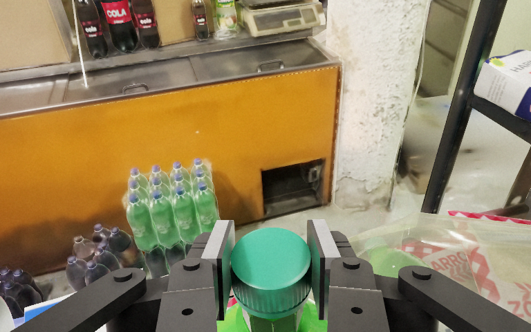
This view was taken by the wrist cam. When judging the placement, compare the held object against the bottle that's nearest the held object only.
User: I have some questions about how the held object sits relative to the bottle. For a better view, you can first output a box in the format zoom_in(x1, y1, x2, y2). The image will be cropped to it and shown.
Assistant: zoom_in(210, 212, 330, 332)
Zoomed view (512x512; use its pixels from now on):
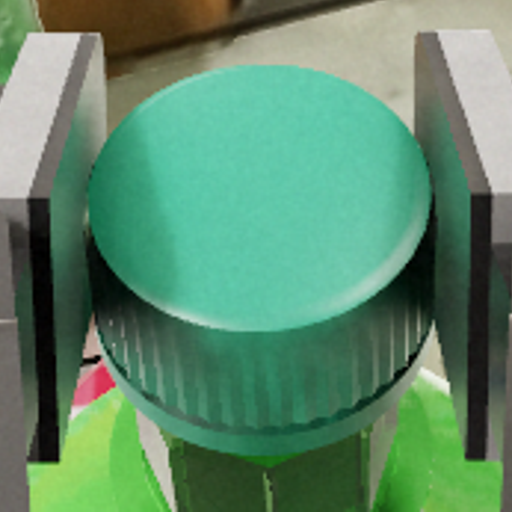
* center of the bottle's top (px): [264, 356]
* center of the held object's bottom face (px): [265, 300]
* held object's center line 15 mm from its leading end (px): [258, 191]
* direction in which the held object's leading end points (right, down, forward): [0.05, 0.81, 0.58]
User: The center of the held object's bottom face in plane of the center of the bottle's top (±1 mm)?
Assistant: no
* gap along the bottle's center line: 10.6 mm
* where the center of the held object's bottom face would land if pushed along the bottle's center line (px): [269, 370]
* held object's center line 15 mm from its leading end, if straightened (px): [258, 191]
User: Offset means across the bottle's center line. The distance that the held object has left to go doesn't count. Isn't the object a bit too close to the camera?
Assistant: Yes
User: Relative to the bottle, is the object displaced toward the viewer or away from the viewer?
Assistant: Toward the viewer
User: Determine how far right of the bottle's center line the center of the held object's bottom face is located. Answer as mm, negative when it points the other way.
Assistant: +0.4
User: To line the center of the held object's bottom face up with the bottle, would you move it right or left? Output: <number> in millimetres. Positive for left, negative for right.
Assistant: +0.4
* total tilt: 0°
